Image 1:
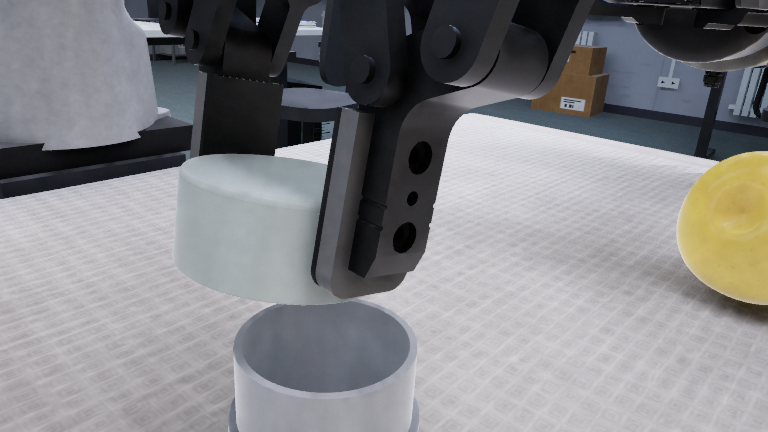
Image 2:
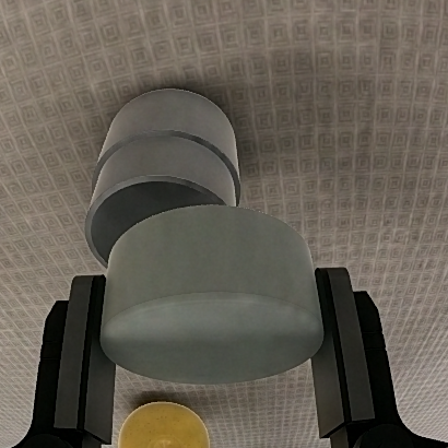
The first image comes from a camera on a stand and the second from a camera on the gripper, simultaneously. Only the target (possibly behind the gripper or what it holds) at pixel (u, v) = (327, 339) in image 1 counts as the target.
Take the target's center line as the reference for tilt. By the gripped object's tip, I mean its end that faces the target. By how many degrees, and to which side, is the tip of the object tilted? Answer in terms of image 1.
7° to the left

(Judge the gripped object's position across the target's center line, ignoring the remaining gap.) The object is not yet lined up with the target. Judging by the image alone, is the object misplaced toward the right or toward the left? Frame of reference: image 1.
Toward the left

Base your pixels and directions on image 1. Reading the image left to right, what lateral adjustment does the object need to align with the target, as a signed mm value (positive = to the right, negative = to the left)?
+11.2 mm

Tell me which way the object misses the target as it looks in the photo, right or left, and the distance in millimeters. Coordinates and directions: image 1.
Left, 11.2 millimeters

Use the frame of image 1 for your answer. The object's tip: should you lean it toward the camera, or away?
away

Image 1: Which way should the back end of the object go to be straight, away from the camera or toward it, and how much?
Toward the camera, 6 degrees.

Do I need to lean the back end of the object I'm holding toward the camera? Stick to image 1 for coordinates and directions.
Yes.

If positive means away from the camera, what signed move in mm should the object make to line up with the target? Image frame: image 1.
-9.5 mm

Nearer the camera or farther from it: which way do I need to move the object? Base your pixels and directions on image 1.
Nearer the camera.
